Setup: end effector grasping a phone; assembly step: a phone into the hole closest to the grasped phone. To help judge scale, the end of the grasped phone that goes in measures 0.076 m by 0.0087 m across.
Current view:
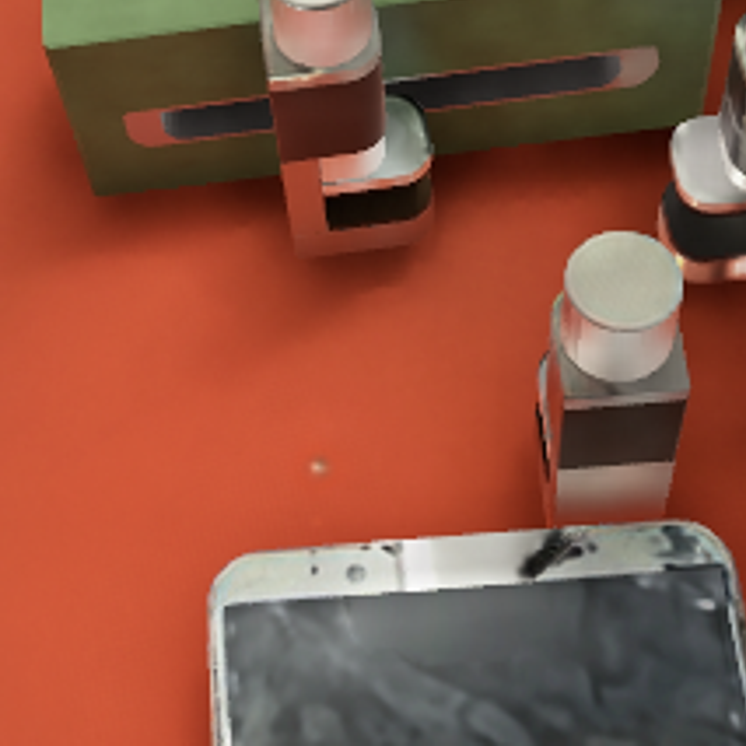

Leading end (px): (464, 542)
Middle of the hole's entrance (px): (390, 98)
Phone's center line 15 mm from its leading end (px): (475, 641)
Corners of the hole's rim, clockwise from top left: (158, 111), (623, 52), (619, 85), (167, 142)
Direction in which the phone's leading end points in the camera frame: [-0.04, -0.85, 0.53]
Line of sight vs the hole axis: 56 degrees

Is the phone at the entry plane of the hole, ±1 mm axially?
No
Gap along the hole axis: 77.9 mm
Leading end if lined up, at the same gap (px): (452, 536)
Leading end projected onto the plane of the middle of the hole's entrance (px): (400, 105)

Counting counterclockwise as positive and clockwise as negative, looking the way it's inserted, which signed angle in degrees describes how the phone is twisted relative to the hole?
-2°

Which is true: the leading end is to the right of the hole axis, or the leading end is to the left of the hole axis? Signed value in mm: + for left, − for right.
-1.6

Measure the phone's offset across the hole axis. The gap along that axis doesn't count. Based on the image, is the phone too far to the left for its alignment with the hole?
No

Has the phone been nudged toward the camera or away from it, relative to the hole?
Away from it

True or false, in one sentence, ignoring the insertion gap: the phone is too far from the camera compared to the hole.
True, it is too far from the camera.

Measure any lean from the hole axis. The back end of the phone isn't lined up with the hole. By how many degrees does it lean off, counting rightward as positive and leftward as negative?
-2°
